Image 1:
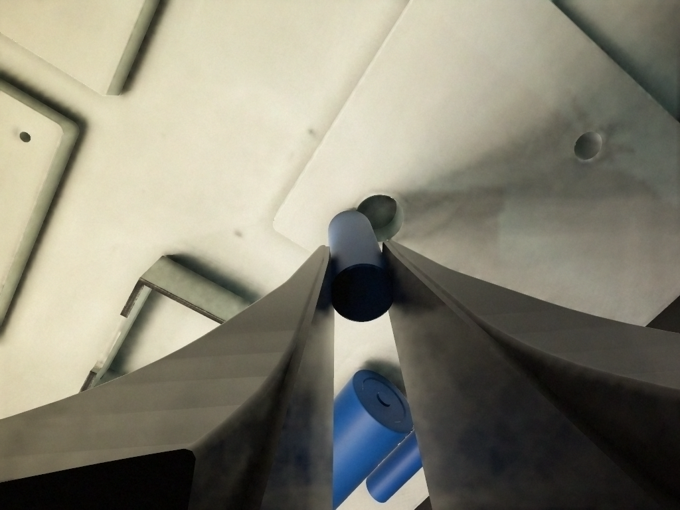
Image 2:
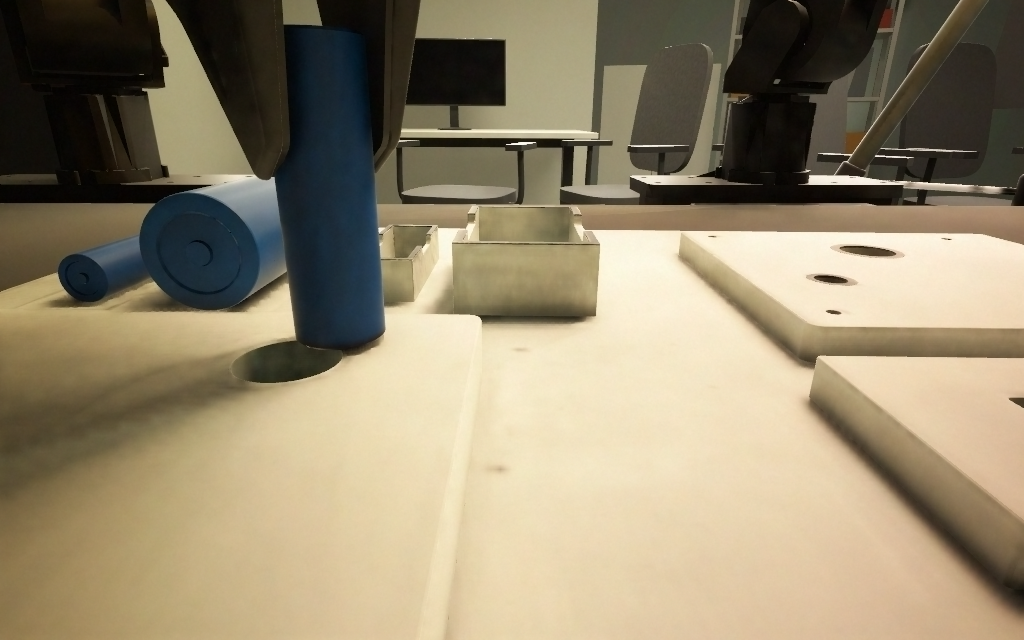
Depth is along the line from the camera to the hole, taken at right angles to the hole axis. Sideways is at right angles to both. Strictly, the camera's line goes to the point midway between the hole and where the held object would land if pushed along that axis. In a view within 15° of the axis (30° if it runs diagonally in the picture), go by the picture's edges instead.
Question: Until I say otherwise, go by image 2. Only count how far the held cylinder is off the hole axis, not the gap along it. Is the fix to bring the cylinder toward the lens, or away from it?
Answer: Toward the lens, 6.3 mm.
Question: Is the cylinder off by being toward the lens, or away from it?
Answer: Away from the lens, 6.3 mm.
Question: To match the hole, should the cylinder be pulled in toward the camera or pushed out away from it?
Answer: Pulled in
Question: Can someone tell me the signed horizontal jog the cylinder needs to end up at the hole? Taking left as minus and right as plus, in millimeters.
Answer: -9.2 mm
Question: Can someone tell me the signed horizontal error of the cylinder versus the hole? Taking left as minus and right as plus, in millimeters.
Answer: +9.2 mm
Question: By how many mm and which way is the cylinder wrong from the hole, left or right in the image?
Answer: 9.2 mm right
